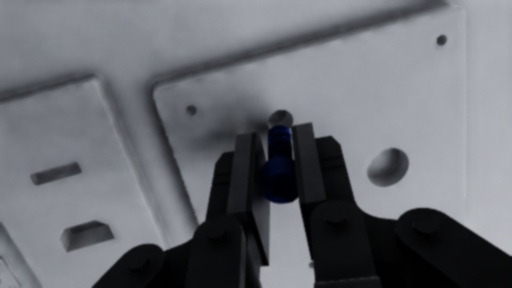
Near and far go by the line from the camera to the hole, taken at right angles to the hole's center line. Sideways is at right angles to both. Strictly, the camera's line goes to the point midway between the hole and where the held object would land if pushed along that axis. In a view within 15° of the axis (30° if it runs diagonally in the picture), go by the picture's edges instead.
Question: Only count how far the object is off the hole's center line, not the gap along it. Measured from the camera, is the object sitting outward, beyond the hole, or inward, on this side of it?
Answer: Outward
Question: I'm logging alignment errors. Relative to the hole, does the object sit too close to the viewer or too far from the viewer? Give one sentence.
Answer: It sits too far from the viewer.
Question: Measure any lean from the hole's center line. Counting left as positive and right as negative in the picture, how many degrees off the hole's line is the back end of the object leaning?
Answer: 15°
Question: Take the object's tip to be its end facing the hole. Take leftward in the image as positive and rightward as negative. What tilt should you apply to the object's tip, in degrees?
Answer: 15°
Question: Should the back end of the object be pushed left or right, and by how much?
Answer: Right, 15°
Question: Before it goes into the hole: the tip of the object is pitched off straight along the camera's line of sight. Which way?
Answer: Toward the lens
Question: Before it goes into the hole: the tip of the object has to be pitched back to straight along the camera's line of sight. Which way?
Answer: Away from the lens
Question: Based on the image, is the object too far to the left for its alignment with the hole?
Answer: Yes
